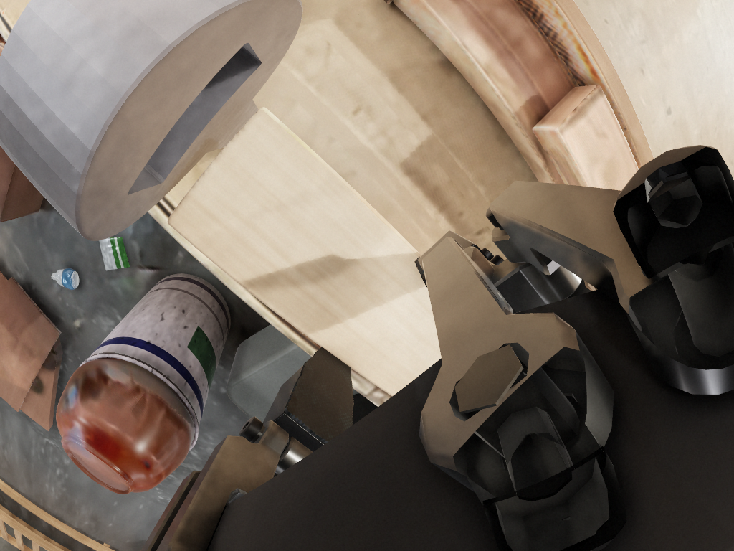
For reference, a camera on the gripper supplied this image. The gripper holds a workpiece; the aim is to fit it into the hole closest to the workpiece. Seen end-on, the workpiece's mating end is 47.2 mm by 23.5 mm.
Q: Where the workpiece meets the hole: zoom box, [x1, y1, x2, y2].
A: [60, 0, 500, 440]
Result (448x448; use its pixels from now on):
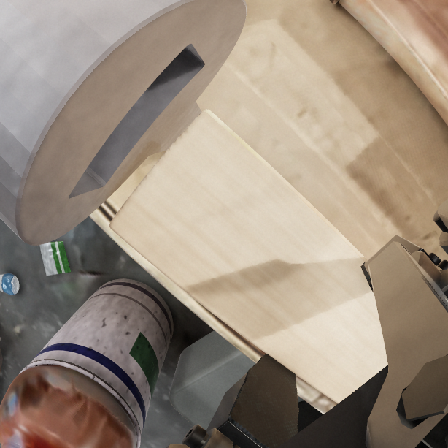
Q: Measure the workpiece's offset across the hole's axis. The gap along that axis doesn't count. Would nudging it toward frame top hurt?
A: No
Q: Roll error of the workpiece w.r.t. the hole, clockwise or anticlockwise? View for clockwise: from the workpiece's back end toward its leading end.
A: clockwise
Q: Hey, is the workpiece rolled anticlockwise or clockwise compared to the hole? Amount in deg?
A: clockwise, 7°
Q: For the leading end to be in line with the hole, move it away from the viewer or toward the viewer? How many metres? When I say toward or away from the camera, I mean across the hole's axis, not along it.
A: toward, 0.0220 m
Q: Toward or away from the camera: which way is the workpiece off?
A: Away from the camera
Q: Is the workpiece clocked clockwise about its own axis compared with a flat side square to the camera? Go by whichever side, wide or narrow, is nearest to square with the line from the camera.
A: no
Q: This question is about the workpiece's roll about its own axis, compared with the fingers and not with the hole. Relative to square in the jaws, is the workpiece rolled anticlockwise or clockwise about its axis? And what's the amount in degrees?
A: clockwise, 8°
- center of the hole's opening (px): (137, 123)
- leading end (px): (160, 167)
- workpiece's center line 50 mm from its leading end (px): (269, 263)
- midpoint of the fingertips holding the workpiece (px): (328, 308)
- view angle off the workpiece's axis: 80°
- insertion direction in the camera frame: [-0.70, -0.62, -0.36]
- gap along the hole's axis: 0.0098 m
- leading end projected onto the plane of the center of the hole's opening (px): (139, 148)
